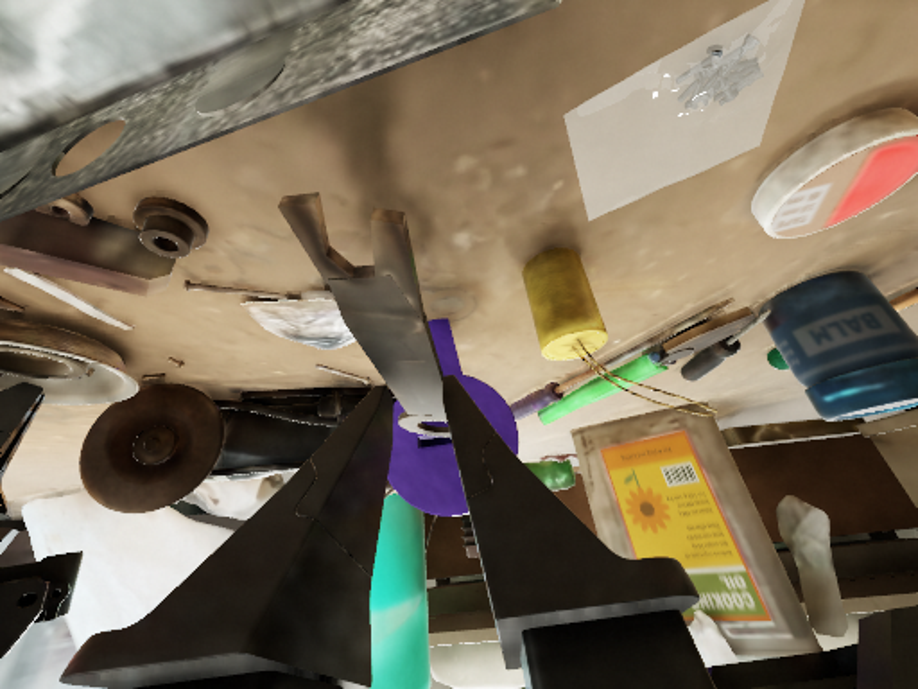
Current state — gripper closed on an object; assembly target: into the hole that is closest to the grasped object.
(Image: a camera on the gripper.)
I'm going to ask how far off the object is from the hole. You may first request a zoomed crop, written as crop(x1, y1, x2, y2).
crop(330, 270, 550, 490)
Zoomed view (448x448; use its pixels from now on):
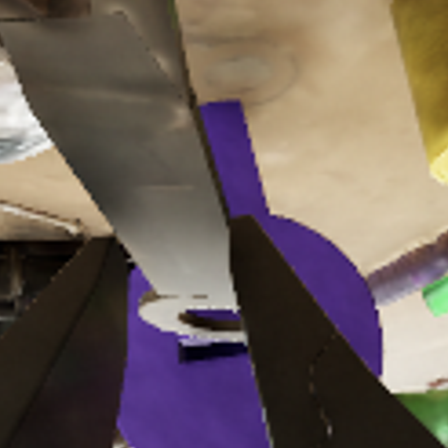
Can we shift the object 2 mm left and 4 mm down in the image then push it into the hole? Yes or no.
No. That move goes the wrong way. Turn the object 10° counterclockwise, as seen from its tail end. Shift the object 2 mm left and 4 mm up in the image. Then push it straight in.
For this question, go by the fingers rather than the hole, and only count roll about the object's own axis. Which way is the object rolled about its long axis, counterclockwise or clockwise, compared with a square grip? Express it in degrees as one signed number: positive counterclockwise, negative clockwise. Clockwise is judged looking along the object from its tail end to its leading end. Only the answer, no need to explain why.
-11
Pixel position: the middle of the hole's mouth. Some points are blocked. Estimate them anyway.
x=240, y=343
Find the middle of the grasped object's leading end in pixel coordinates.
x=232, y=334
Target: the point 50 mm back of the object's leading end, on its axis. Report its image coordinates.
x=205, y=273
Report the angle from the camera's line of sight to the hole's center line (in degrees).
13°
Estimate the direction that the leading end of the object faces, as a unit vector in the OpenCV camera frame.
[0.07, 0.47, 0.88]
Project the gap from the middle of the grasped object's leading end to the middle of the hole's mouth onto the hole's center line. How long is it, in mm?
Unclear when looking along the axis: roughly 21 to 44 mm. A side view would settle it.
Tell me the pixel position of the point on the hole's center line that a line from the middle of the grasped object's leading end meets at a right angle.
x=226, y=318
